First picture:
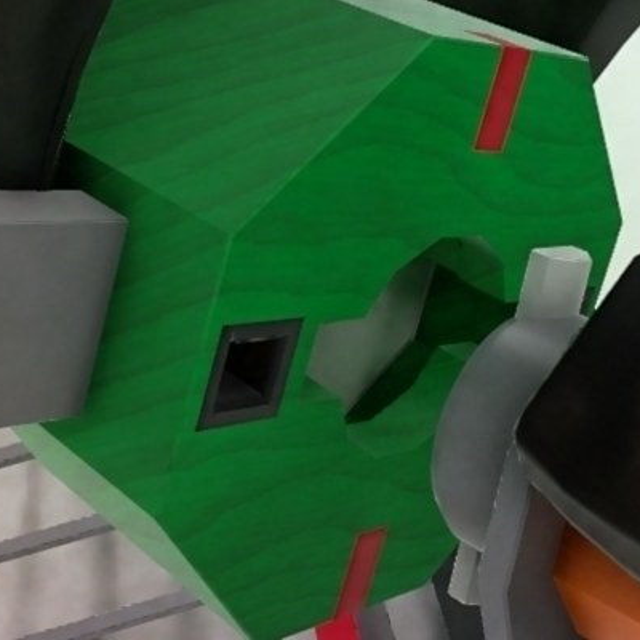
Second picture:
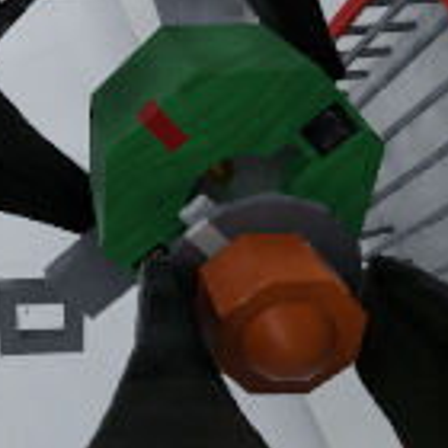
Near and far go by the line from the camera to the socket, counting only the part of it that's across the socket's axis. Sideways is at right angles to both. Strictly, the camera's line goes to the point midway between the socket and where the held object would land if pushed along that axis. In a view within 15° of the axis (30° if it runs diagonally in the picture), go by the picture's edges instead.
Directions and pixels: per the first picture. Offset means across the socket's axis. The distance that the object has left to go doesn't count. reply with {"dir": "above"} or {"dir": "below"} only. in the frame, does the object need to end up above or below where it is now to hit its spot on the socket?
{"dir": "above"}
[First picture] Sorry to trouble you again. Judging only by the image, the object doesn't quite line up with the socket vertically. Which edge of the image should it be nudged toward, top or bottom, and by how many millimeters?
Top, 2.4 mm
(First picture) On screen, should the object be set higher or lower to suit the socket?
higher
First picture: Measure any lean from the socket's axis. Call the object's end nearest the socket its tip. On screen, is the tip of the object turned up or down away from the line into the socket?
down
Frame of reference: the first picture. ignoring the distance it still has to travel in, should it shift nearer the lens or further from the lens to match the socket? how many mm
further from the lens, 4.9 mm
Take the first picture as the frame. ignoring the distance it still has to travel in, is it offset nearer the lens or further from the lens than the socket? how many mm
nearer the lens, 4.9 mm
